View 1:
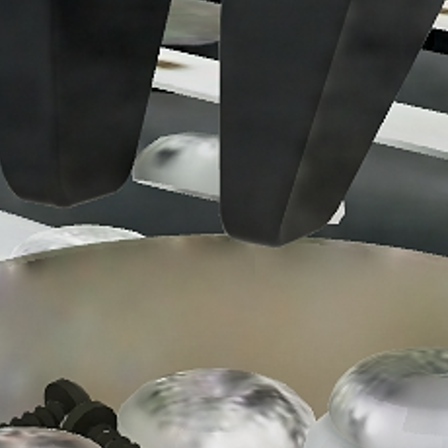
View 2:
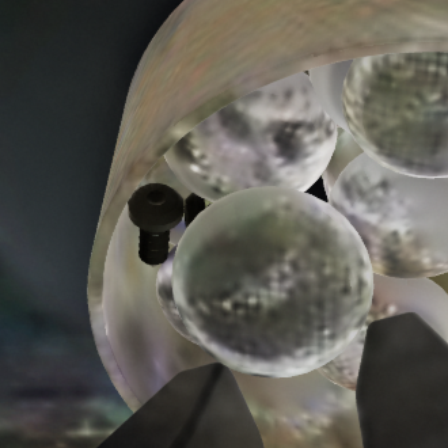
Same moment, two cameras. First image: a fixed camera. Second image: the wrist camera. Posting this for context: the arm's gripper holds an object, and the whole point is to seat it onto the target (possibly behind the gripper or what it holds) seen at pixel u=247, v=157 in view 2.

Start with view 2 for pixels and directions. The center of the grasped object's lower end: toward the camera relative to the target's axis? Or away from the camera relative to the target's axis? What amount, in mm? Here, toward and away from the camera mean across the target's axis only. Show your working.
View 2: leading end at [272, 279], target at [247, 157]
View 1: leading end at [235, 202], target at [217, 387]
Let g be the gap along the axis, d the offset away from view 2's camera, and s the offset to the right in view 2
s ≈ 2.1 mm
In view 2 it looks 9.5 mm out along the axis: 0.59 g + 0.8 d - 0.01 s = 9.5
In view 1 it looks 13.5 mm out along the axis: 0.93 g - 0.27 d - 0.27 s = 13.5
Solving: g = 15.3 mm, d = 0.6 mm
=> 0.6 mm away
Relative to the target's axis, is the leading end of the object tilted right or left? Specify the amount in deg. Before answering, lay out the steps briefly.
Leading end at [272, 279]
10 mm back along its center line: [260, 328]
If it were straight, that would be at [273, 370]
The difference has a component of 12.8 px left
At about 13.82 px/mm, that's 12.8 / 13.82 = 0.9 mm
Its back end leans asin(0.9 / 10) = 5° that way, so its leading end points right
=> 5° right
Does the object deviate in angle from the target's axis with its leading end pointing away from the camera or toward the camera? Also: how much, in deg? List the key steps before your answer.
Leading end at [272, 279]
10 mm back along its center line: [260, 328]
If it were straight, that would be at [273, 370]
The difference has a component of 35.3 px toward the camera
At about 9.93 px/mm, that's 35.3 / 9.93 = 3.6 mm
Its back end leans asin(3.6 / 10) = 21° that way, so its leading end points away from the camera
=> 21° away
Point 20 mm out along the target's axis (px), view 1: [222, 132]
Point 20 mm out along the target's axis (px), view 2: [245, 314]
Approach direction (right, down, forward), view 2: [0.02, -0.65, 0.76]
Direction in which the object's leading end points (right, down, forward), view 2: [0.11, -0.33, 0.94]
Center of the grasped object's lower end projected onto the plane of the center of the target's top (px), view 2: [271, 162]
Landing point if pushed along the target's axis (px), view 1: [231, 397]
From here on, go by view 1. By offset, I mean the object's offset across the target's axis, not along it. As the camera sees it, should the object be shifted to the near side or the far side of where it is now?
the far side
